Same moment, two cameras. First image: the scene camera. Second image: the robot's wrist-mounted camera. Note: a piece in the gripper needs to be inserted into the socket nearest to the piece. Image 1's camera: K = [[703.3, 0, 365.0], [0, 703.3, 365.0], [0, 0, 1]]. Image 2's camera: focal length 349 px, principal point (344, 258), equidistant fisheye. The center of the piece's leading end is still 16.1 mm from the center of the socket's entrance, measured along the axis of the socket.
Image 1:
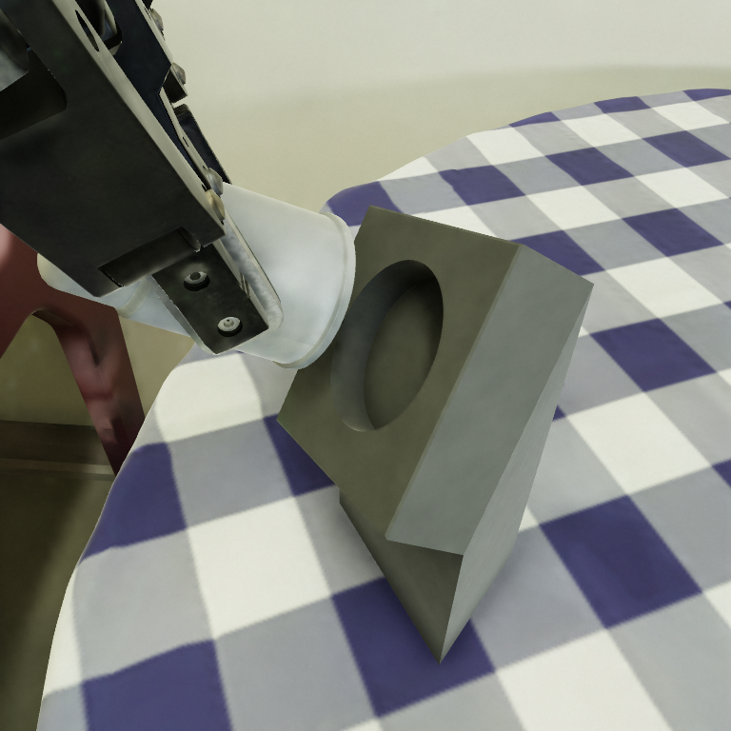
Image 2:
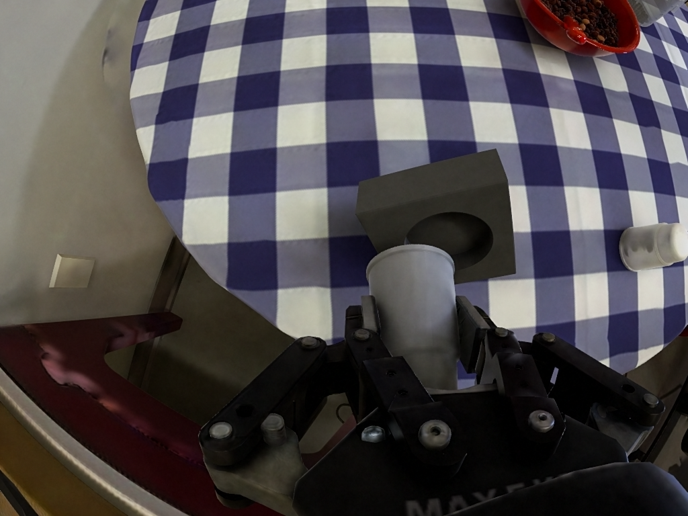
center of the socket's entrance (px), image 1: (381, 344)
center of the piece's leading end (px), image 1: (309, 291)
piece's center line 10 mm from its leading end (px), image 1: (278, 282)
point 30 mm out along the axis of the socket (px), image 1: (286, 307)
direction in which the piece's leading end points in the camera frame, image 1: [0.80, 0.20, 0.57]
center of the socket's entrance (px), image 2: (449, 244)
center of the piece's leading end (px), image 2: (410, 270)
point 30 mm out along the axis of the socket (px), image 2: (453, 292)
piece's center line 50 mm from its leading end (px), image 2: (417, 365)
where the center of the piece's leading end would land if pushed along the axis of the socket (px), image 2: (410, 246)
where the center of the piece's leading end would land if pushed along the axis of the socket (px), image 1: (354, 310)
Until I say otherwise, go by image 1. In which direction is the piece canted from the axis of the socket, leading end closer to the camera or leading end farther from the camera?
farther
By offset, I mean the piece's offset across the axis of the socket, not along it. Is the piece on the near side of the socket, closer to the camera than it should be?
No
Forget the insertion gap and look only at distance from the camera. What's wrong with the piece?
Too far from the camera.
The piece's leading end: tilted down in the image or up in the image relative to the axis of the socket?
up
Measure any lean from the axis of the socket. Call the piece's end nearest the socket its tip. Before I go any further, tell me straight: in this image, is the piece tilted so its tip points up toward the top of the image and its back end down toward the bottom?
Yes
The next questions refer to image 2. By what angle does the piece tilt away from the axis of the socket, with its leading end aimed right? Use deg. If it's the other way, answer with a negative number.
-4
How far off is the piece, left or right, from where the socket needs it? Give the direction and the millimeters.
21.1 mm left
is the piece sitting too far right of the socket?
no
